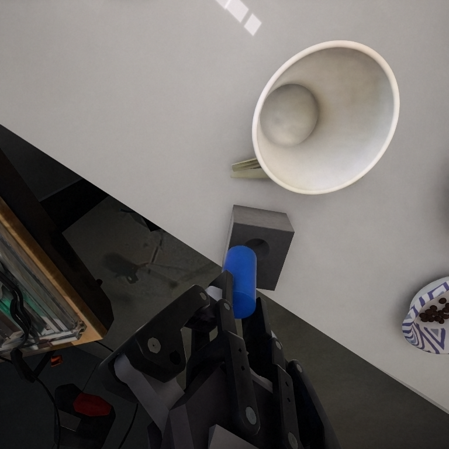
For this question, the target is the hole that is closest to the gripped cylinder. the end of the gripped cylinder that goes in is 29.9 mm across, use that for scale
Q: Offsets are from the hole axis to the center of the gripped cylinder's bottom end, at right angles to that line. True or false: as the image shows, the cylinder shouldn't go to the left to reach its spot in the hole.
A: True
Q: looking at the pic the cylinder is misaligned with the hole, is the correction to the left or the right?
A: to the right
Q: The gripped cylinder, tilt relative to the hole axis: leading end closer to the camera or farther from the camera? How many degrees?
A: 1.3° closer
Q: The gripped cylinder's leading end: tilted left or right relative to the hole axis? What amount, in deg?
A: 5.0° right
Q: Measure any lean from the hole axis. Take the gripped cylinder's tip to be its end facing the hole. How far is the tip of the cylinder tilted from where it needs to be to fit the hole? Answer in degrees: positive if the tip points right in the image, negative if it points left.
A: +5.0°
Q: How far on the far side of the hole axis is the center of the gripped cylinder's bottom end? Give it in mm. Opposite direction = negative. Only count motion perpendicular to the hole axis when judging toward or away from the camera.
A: -15.5
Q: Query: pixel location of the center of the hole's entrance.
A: (255, 250)
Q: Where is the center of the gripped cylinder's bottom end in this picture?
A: (240, 258)
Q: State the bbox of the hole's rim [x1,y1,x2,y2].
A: [242, 238, 269, 261]
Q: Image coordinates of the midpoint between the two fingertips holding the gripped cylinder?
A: (236, 292)
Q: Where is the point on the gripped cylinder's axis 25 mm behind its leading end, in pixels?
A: (239, 275)
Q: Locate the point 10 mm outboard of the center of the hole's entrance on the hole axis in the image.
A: (256, 255)
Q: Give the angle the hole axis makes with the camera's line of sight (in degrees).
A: 33.7
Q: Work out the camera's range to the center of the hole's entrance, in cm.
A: 27.5 cm
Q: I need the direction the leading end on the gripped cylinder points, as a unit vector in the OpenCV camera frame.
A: [0.12, -0.49, 0.87]
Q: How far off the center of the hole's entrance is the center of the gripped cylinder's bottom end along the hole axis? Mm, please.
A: 34.8 mm
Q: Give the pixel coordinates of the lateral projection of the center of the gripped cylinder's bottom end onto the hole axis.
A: (258, 269)
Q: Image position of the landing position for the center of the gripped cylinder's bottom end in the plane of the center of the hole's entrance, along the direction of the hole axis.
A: (240, 239)
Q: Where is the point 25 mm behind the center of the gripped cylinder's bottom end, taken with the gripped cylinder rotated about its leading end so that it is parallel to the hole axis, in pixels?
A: (241, 274)
